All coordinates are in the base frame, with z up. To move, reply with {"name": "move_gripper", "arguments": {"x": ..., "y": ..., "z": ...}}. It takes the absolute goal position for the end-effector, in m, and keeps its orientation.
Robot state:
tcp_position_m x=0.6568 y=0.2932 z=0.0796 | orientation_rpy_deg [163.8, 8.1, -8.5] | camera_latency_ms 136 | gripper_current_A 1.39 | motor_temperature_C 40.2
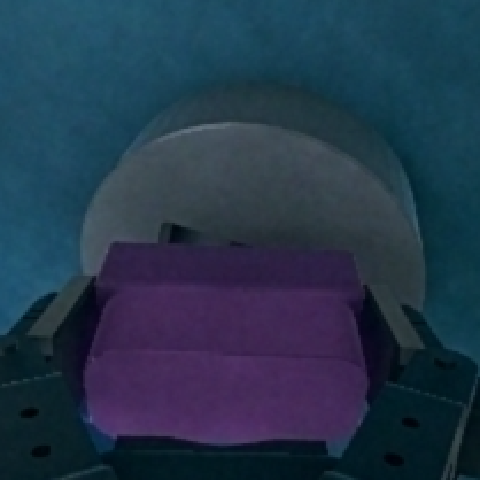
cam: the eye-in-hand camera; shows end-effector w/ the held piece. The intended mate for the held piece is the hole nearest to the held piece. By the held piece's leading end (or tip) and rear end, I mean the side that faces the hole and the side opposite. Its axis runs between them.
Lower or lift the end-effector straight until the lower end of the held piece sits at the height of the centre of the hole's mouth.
{"name": "move_gripper", "arguments": {"x": 0.6568, "y": 0.2932, "z": 0.0493}}
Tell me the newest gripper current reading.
1.39 A
